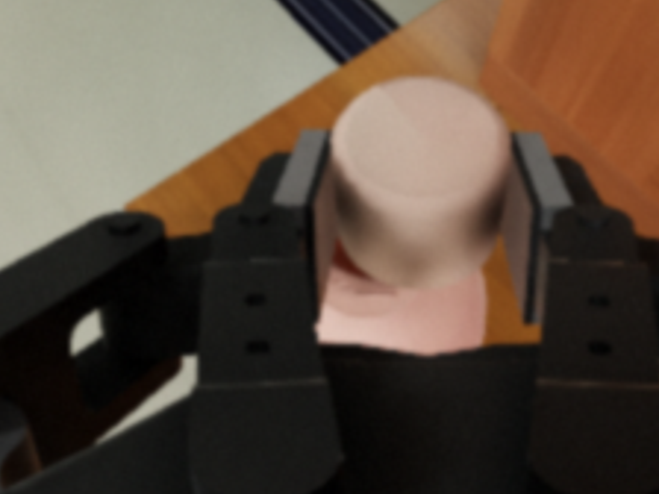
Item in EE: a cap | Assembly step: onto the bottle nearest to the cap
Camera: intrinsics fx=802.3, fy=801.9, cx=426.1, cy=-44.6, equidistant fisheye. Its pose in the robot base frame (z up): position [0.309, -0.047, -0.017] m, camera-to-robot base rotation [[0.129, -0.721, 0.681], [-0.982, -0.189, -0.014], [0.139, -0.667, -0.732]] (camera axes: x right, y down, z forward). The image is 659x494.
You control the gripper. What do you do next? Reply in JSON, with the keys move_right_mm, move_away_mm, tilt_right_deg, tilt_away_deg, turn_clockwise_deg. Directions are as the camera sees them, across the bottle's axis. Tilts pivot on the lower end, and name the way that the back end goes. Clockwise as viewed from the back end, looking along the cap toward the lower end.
{"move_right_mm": -9.2, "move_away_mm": 0.8, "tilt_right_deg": 8, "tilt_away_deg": -8, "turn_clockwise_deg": 0}
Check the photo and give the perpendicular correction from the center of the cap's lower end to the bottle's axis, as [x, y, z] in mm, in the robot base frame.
[1.7, 9.0, 0.0]
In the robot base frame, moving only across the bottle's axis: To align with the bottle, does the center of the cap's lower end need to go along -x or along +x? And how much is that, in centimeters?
0.17 cm +x
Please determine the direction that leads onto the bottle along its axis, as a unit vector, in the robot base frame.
[0.00, 0.00, -1.00]
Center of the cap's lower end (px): (419, 219)
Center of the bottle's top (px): (373, 223)
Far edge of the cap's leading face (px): (436, 157)
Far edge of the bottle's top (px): (389, 166)
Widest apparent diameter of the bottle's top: 136 px
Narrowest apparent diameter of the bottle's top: 122 px
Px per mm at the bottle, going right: 4.6
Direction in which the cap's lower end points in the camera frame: [-0.03, 0.79, 0.61]
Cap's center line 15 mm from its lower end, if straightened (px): (429, 188)
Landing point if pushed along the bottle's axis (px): (412, 237)
